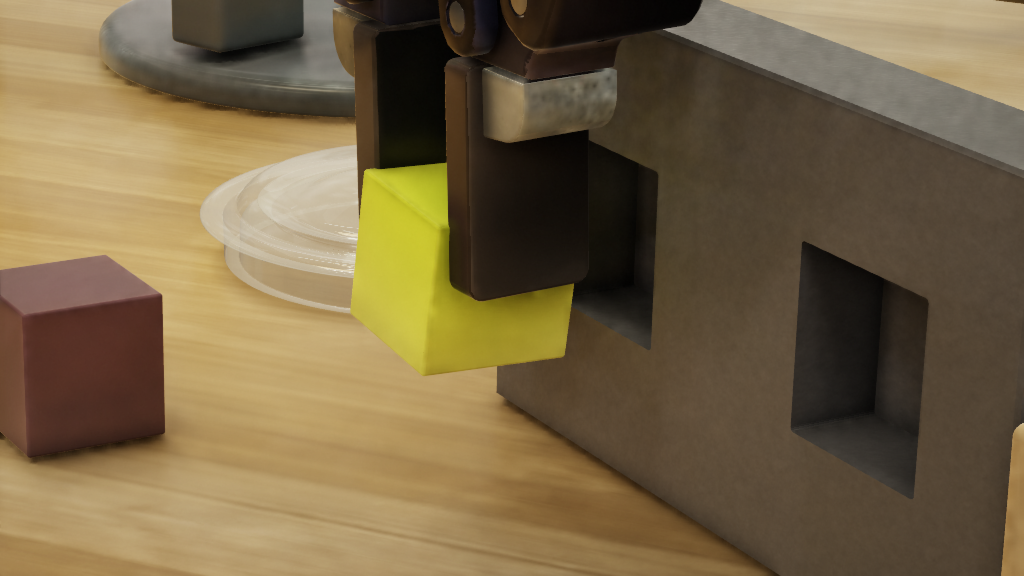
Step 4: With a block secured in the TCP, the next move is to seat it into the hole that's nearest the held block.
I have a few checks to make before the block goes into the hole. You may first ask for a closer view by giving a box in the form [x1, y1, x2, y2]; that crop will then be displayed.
[270, 50, 710, 490]
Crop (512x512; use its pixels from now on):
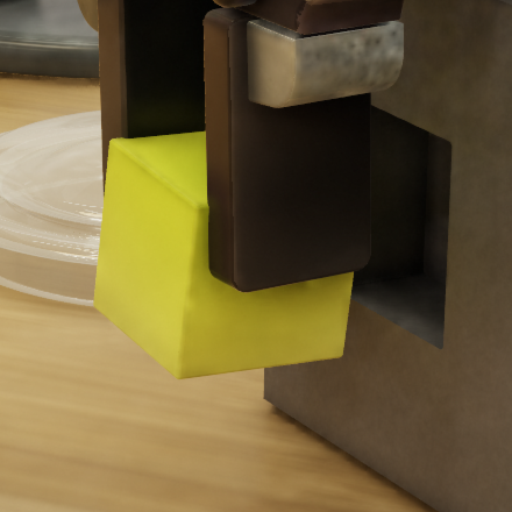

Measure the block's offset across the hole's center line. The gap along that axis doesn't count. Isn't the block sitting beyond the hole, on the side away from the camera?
No

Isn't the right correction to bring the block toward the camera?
No

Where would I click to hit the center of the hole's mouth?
(390, 218)

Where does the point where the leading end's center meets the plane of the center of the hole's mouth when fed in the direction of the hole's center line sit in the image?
(398, 225)

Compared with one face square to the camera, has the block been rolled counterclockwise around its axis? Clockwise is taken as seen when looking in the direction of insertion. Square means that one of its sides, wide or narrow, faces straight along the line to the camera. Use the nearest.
no

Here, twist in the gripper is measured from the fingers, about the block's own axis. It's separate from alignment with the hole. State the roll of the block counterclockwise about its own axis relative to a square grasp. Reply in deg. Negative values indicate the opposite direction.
-7

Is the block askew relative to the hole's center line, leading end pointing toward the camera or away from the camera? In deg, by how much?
away, 1°

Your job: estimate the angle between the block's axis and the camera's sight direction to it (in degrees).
59°

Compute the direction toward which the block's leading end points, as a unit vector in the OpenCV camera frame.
[0.86, -0.10, 0.50]

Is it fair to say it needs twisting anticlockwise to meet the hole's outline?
Yes

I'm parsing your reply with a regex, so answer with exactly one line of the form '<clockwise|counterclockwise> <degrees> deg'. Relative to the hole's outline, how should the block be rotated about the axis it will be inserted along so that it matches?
counterclockwise 6 deg

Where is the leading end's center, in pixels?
(308, 239)
